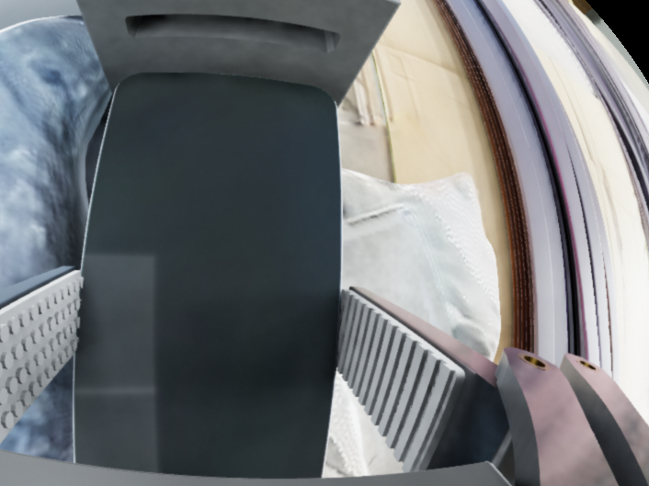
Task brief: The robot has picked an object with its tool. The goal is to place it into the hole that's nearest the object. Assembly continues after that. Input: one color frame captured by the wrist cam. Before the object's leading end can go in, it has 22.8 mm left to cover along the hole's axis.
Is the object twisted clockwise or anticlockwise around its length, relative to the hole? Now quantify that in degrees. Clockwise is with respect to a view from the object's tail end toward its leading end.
0°
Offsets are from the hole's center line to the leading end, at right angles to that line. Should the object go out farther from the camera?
No
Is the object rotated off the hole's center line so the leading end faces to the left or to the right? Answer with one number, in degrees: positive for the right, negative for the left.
0
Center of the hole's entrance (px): (232, 27)
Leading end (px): (227, 80)
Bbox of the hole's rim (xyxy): [124, 16, 342, 54]
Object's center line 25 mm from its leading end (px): (222, 136)
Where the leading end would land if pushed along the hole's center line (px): (231, 40)
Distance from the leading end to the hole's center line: 0.71 cm
